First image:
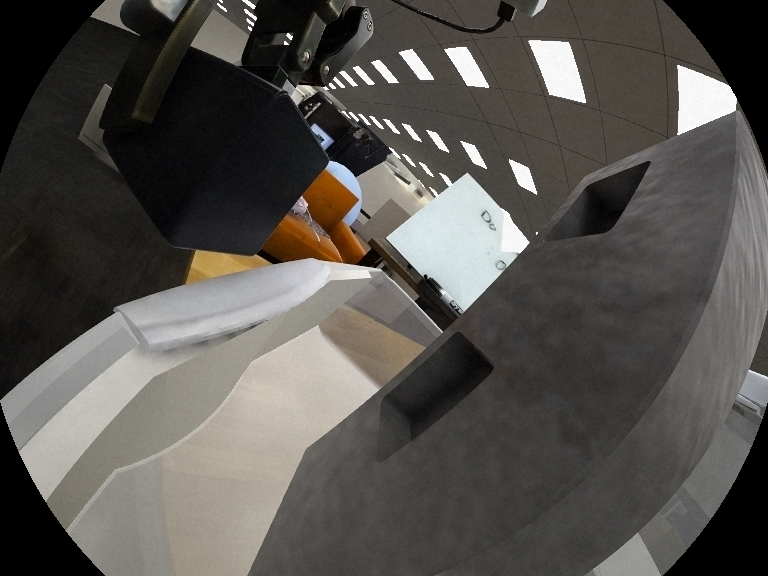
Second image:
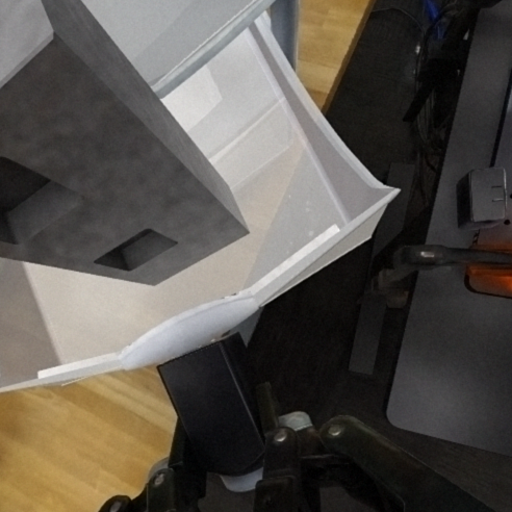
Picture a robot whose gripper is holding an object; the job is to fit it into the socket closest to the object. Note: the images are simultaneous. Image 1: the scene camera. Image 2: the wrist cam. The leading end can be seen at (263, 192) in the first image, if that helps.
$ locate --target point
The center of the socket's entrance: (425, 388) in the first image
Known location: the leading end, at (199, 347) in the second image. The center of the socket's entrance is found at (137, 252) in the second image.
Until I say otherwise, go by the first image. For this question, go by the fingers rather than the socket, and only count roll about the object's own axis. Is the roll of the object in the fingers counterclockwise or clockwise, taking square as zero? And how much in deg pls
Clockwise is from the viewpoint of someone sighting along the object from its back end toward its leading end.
8° counterclockwise
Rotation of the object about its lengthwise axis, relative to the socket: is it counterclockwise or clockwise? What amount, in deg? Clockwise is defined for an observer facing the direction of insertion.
0°
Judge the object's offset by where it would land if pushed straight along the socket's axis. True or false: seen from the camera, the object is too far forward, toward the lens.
True
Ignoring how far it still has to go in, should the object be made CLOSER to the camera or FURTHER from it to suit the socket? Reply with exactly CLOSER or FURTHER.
FURTHER
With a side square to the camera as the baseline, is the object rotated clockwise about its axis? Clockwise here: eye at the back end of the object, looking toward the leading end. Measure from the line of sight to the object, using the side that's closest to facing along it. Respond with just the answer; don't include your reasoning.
Yes
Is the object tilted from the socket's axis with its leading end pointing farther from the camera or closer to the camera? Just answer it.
Closer
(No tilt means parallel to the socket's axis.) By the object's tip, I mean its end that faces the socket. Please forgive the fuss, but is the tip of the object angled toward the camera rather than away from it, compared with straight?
Yes
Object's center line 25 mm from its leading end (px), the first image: (208, 144)
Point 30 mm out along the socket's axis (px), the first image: (347, 312)
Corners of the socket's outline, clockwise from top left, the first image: (380, 399), (458, 329), (497, 367), (375, 466)
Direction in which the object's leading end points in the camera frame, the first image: [0.76, 0.65, -0.02]
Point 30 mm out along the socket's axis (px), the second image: (158, 301)
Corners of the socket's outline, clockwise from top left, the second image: (91, 262), (147, 227), (179, 242), (130, 271)
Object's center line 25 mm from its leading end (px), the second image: (219, 394)
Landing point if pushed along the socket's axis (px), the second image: (152, 235)
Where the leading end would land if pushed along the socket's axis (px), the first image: (459, 392)
